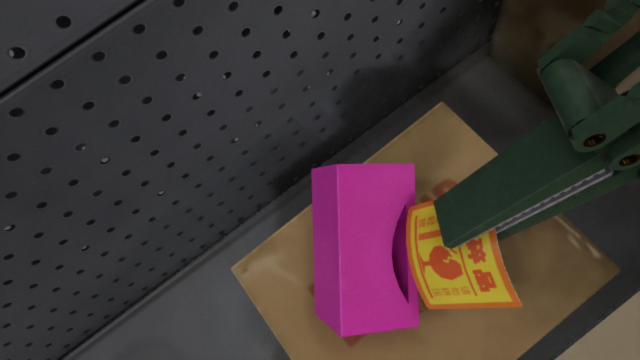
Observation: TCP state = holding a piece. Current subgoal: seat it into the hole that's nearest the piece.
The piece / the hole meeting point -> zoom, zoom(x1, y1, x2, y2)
zoom(380, 170, 570, 360)
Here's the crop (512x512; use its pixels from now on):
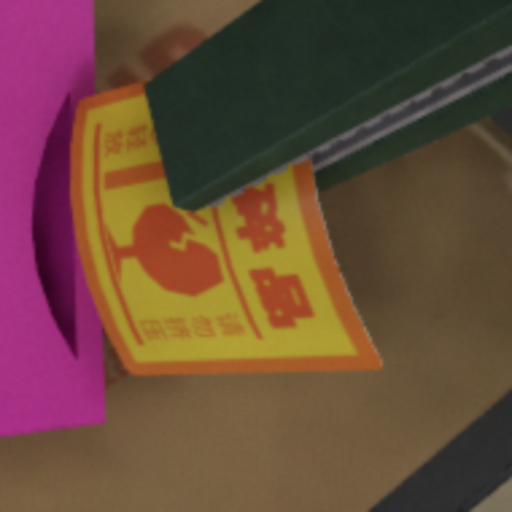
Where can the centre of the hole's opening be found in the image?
(52, 227)
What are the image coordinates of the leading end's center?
(89, 236)
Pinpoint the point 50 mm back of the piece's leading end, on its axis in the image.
(320, 200)
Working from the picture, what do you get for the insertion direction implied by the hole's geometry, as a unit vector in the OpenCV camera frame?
[-0.30, 0.03, 0.95]
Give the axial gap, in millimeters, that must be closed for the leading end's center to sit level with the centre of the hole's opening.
15.7 mm
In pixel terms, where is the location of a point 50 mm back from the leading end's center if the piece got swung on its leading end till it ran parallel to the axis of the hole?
(260, 283)
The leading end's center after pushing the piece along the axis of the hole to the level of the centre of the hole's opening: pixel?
(50, 225)
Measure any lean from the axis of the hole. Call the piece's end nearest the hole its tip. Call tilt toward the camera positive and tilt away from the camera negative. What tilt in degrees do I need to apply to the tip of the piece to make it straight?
-12.0°
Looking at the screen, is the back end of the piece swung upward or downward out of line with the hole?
upward
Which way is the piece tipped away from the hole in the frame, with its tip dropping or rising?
dropping
